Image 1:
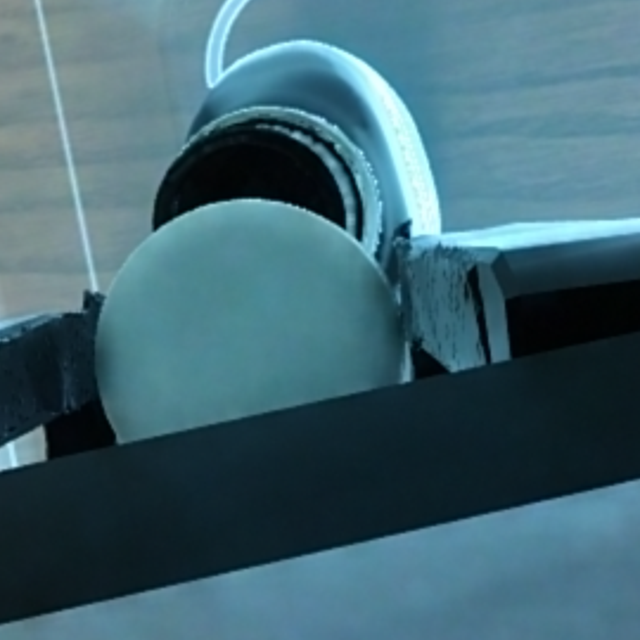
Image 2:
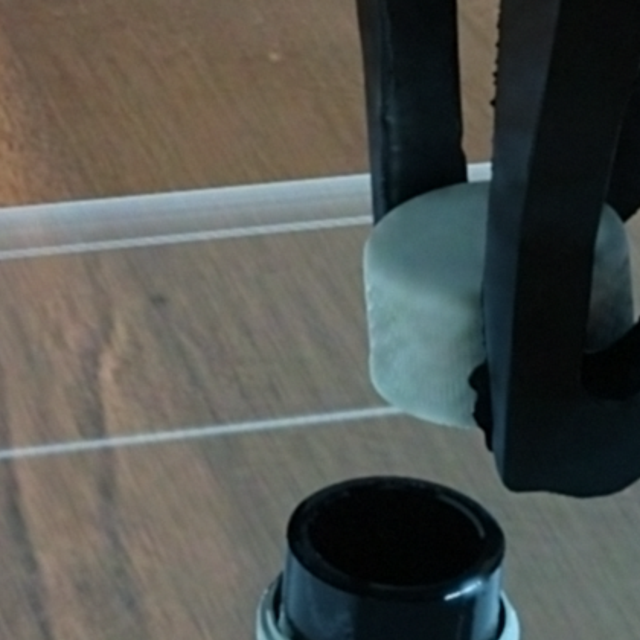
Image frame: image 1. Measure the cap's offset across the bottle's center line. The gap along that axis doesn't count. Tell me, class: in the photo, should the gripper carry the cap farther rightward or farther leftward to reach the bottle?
It should carry it farther leftward.
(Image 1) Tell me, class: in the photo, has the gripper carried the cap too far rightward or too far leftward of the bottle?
It has carried it too far rightward.
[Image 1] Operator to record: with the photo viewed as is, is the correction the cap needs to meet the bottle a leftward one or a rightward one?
Leftward
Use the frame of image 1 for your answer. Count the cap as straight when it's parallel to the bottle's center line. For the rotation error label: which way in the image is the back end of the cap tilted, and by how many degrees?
Right, 5°
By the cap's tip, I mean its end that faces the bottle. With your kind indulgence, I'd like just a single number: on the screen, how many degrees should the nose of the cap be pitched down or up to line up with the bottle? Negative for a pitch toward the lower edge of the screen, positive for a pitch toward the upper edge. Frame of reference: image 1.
+9°
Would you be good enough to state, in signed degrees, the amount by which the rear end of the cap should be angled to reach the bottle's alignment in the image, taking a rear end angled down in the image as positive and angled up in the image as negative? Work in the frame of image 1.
+9°
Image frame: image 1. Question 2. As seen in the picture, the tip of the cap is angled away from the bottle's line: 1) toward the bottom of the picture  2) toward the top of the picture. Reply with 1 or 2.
1
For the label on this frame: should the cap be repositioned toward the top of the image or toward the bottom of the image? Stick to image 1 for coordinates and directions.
Top
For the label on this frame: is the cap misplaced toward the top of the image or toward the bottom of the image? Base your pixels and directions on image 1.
Bottom
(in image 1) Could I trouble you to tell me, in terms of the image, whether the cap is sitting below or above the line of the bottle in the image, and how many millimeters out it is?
Below, 11.2 mm
